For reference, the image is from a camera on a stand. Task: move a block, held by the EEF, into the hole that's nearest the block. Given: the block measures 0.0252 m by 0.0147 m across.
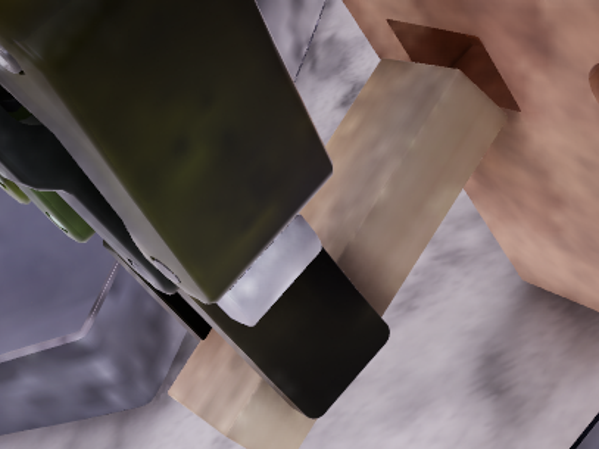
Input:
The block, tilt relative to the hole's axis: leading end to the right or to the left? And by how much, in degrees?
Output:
11° left

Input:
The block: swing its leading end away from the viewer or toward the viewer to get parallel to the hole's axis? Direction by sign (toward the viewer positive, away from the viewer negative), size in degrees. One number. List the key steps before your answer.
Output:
If it were straight, the block would be seen about 68° from end-on
It's seen about 74° from end-on
Its rear end leans 74 - 68 = 6° away from the viewer, so its leading end points toward the viewer
=> -6

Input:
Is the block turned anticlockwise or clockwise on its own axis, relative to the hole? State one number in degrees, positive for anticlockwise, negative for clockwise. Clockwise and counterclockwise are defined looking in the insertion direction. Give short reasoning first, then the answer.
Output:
Across its leading end, its midline runs from [418, 61] to [468, 108]
Matched to the hole, that would run from [420, 62] to [467, 108]
So it's rolled about 4° anticlockwise
=> 4
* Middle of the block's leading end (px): [444, 85]
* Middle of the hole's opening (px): [452, 64]
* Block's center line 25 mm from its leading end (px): [372, 198]
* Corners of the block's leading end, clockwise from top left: [381, 56], [459, 68], [510, 116], [430, 101]
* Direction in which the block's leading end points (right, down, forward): [0.53, -0.84, 0.06]
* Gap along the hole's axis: 3.8 mm
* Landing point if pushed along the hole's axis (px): [457, 71]
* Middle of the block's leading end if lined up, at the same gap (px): [438, 78]
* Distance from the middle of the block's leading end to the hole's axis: 1.8 mm
